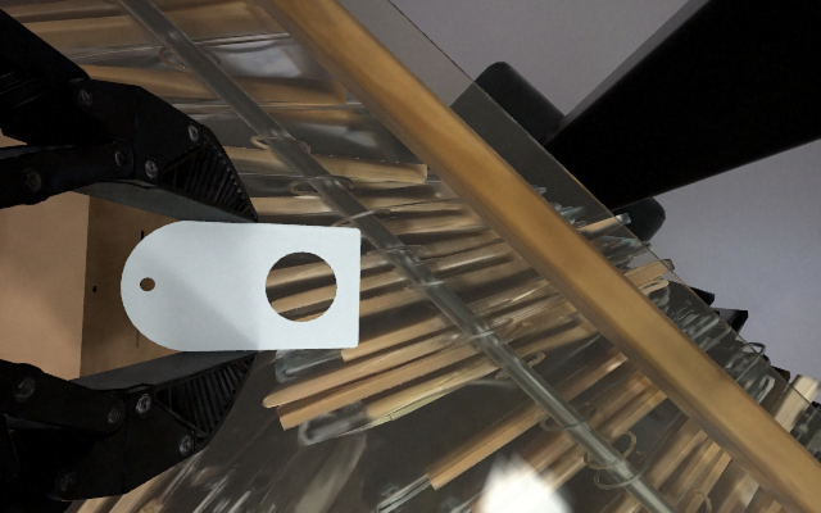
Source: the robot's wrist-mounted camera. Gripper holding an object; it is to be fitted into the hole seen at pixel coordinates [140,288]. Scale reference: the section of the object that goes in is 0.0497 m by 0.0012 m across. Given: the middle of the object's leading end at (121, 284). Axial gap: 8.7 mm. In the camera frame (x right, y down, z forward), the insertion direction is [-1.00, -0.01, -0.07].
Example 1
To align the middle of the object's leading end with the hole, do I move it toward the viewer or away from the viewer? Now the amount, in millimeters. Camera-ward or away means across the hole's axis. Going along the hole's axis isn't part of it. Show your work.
Leading end at (121, 284), hole at (140, 288)
Gap along the axis ≈ 8.7 mm
Pushed straight in, it lands at (96, 283)
Its miss has a component of 43.5 px toward the viewer
Scale that way ≈ 1.33 px/mm
Offset = 43.5 / 1.33 = 32.7 mm
Answer: away, 32.7 mm
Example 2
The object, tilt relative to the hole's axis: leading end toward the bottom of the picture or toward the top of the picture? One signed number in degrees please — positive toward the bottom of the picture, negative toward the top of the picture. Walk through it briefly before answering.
Leading end at (121, 284)
50 mm back along its center line: (263, 286)
If it were straight, that would be at (260, 285)
The difference has a component of 0.5 px toward the bottom of the picture
At about 2.6 px/mm, that's 0.5 / 2.6 = 0.2 mm
Its tail end leans asin(0.2 / 50) = 0° that way
Answer: 0
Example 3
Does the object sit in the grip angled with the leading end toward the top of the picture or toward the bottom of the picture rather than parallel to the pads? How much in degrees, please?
up, 1°
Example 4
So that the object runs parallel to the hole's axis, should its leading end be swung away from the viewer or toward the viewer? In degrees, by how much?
away, 13°
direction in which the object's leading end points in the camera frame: [-0.96, -0.03, -0.29]
